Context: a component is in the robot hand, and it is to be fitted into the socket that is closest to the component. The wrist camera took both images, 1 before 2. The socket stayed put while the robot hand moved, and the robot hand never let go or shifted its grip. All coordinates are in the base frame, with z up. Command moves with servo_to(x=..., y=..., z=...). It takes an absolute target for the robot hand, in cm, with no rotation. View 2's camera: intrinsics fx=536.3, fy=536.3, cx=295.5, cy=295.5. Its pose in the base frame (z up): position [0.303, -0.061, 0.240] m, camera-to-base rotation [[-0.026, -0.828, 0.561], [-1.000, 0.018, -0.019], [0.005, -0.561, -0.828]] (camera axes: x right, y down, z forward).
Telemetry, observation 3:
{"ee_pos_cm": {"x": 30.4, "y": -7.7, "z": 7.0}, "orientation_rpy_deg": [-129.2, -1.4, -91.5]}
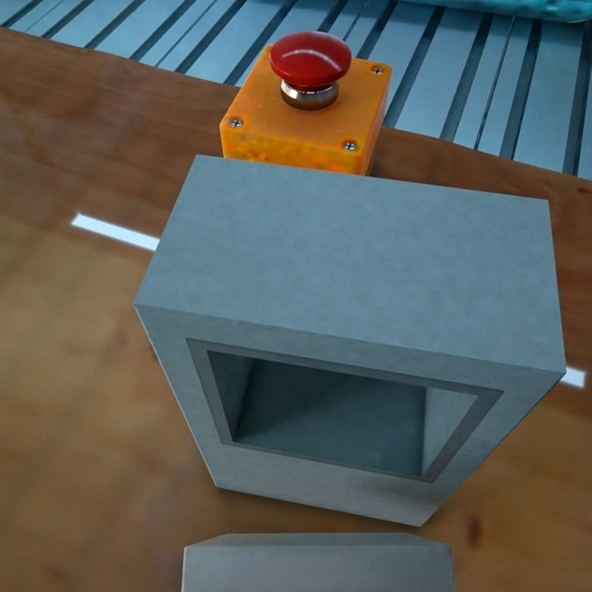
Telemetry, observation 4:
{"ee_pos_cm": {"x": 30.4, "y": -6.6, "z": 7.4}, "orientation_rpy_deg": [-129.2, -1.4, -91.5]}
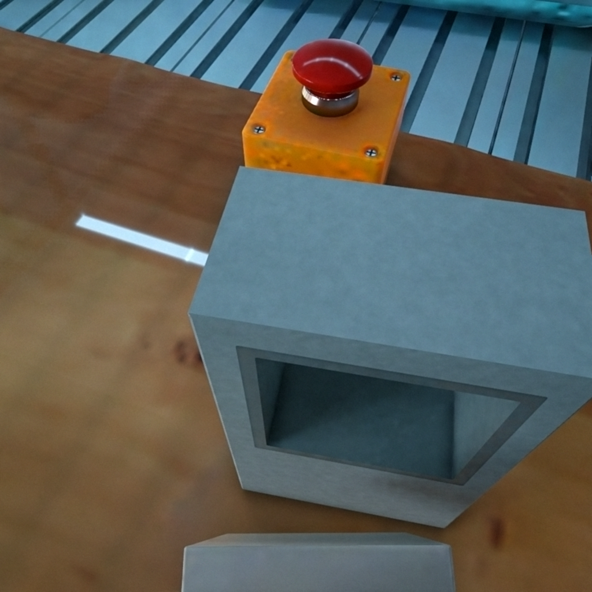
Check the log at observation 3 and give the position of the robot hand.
{"x": 30.4, "y": -7.7, "z": 7.0}
